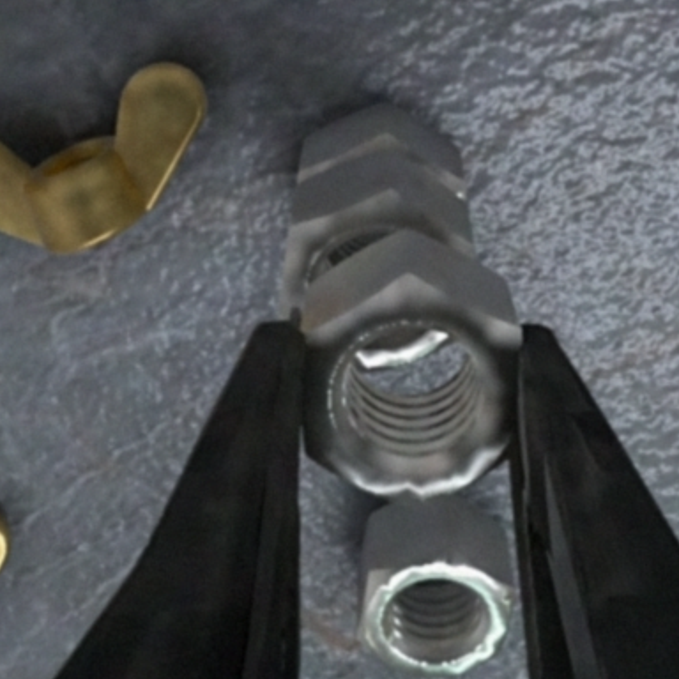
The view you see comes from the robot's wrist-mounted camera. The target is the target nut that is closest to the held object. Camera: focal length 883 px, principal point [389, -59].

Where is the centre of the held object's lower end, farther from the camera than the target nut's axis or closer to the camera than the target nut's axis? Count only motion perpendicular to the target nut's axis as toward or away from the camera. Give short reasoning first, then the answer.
Leading end at [408, 331], target nut at [375, 290]
Gap along the axis ≈ 5.4 mm
Pushed straight on, it lands at [407, 302]
Its miss has a component of 13.0 px farther from the camera
Scale that way ≈ 7.05 px/mm
Offset = 13.0 / 7.05 = 1.8 mm
Final answer: farther
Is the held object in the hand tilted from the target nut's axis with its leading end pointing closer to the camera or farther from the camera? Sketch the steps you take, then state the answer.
If it were straight, the held object would be seen about 37° from end-on
It's seen about 31° from end-on
Its tail end leans 37 - 31 = 6° closer to the camera, so its leading end points farther from the camera
Final answer: farther
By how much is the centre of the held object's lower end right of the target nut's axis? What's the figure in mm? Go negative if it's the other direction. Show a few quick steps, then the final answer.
Leading end at [408, 331], target nut at [375, 290]
Gap along the axis ≈ 5.4 mm
Pushed straight on, it lands at [407, 302]
Its miss has a component of 31.5 px right
Scale that way ≈ 8.03 px/mm
Offset = 31.5 / 8.03 = 3.9 mm
Final answer: 3.9
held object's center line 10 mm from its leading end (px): [411, 383]
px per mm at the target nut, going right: 8.0
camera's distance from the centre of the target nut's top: 11.8 cm
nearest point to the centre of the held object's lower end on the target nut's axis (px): [375, 318]
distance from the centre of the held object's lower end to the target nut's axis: 4.3 mm
